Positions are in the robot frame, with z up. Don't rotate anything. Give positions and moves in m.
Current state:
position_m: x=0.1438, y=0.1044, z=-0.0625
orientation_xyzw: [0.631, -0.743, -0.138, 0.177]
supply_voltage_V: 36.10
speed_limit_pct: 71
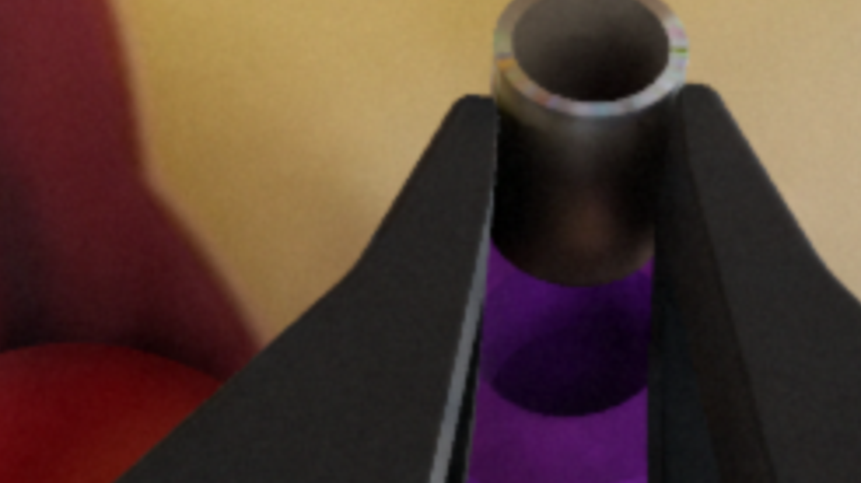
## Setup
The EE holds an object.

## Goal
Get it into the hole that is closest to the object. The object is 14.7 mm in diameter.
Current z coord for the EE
-0.0625 m
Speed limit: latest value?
71%
